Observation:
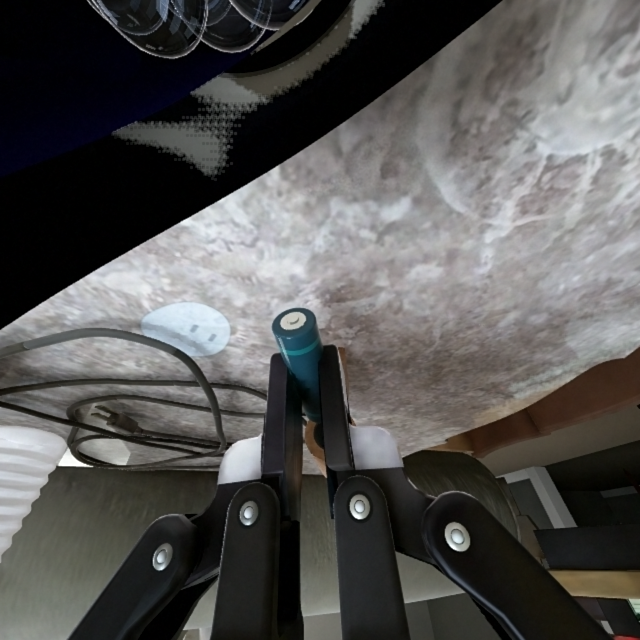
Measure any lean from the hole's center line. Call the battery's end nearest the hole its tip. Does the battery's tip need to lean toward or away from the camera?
It needs to lean away from the camera.
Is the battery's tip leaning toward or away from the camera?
It's leaning toward the camera.
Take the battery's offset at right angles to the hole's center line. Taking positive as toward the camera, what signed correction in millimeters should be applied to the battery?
+3.3 mm
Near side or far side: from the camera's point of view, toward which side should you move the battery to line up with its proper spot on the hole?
Near side
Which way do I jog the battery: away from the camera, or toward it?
toward
